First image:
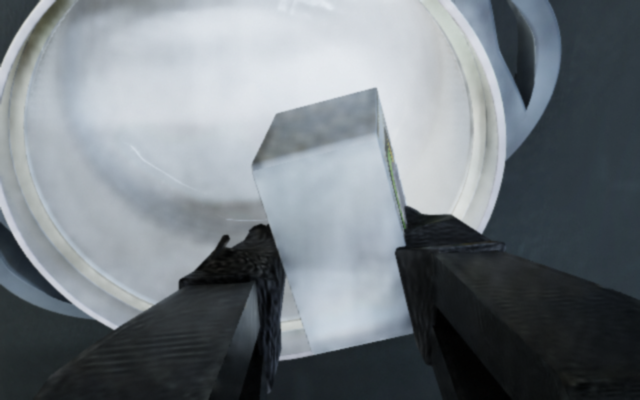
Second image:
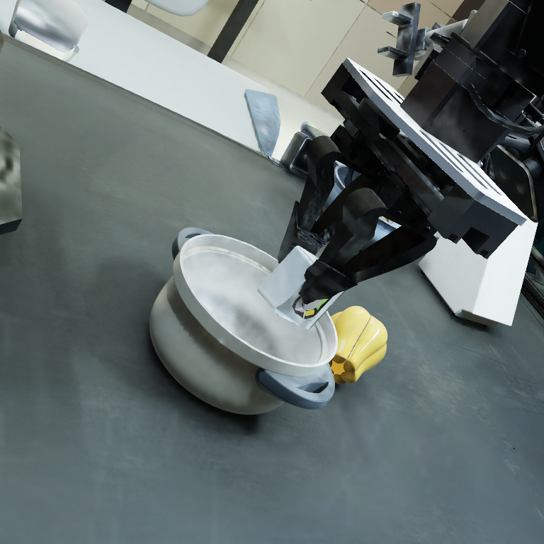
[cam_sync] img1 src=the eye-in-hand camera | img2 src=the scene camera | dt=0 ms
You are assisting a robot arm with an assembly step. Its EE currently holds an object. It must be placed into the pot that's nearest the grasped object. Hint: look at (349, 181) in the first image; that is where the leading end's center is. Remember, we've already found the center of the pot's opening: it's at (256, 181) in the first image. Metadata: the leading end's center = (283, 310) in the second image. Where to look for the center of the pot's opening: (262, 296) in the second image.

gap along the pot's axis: 8.3 mm
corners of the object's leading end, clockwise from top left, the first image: (277, 111), (376, 85), (418, 247), (326, 267)
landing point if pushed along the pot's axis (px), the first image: (345, 162)
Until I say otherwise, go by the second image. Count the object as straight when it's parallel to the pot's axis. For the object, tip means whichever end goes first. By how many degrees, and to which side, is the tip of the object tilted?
5° to the left
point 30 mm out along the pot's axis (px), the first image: (258, 262)
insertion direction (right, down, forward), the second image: [-0.54, 0.72, 0.42]
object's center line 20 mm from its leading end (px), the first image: (346, 216)
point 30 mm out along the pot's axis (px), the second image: (288, 261)
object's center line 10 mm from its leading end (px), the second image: (293, 298)
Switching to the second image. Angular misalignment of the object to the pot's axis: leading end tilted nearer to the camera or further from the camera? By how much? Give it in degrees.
15° nearer
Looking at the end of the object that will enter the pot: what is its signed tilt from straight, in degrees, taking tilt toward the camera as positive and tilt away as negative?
15°
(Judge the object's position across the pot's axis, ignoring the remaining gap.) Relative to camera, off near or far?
Near
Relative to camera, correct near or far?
Far
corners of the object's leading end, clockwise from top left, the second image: (255, 290), (290, 307), (309, 329), (274, 314)
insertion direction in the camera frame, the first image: [-0.08, -0.56, 0.83]
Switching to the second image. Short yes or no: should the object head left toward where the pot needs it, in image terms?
Yes
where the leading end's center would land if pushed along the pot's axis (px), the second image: (275, 320)
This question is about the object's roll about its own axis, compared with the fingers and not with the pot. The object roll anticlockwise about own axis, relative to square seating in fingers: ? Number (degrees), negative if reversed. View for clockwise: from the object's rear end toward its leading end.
+12
